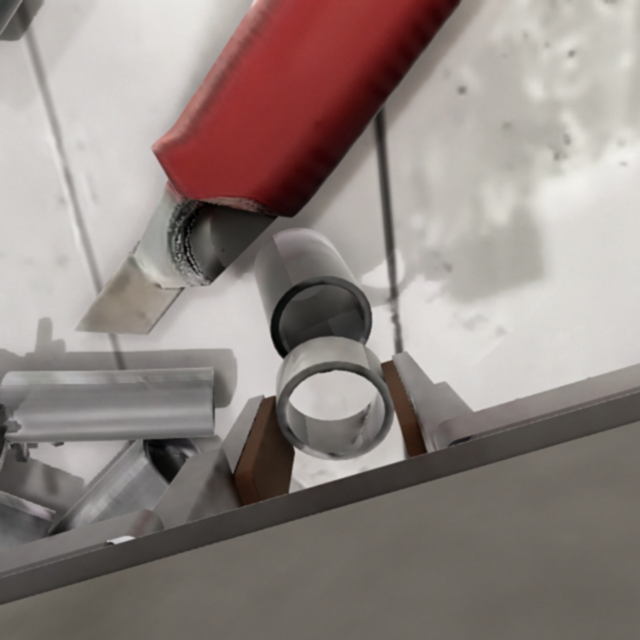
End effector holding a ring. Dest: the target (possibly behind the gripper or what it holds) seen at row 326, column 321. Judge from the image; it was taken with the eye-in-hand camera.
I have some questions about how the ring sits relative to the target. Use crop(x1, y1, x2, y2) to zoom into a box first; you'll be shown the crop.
crop(140, 170, 490, 520)
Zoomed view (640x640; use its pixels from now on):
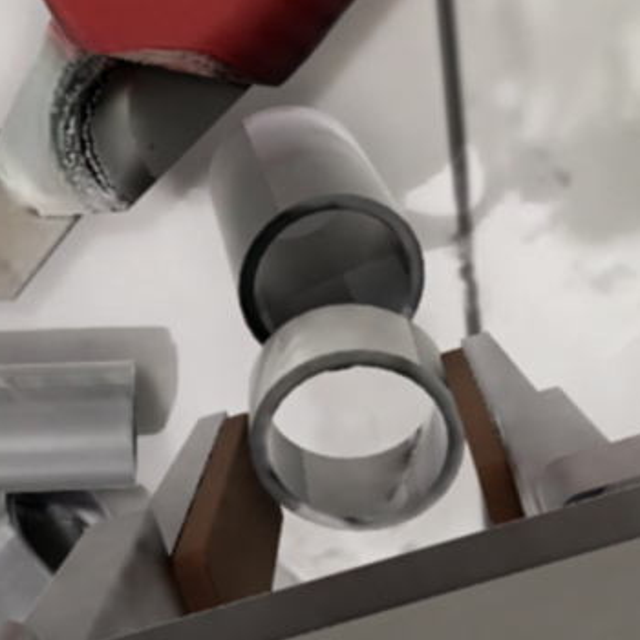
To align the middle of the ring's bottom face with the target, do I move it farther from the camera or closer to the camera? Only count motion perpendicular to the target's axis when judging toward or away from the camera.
Closer
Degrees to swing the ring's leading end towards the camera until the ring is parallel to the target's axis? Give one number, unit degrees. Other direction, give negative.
4
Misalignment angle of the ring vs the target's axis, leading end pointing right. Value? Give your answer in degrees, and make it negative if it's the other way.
3
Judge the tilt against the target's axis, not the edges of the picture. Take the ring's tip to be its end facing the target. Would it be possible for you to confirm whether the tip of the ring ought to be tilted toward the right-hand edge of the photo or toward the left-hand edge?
It ought to be tilted toward the left-hand edge.
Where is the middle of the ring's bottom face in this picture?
(349, 388)
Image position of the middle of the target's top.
(332, 285)
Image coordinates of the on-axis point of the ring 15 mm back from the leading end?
(357, 442)
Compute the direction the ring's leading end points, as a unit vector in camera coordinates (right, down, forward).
[-0.05, -0.35, 0.94]
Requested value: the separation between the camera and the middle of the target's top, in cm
15.4 cm
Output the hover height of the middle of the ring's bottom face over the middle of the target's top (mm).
5 mm
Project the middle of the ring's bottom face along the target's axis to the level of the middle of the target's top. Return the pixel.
(344, 372)
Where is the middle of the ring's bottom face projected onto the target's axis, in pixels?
(337, 300)
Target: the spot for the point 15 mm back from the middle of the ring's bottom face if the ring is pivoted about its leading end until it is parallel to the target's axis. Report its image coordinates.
(367, 447)
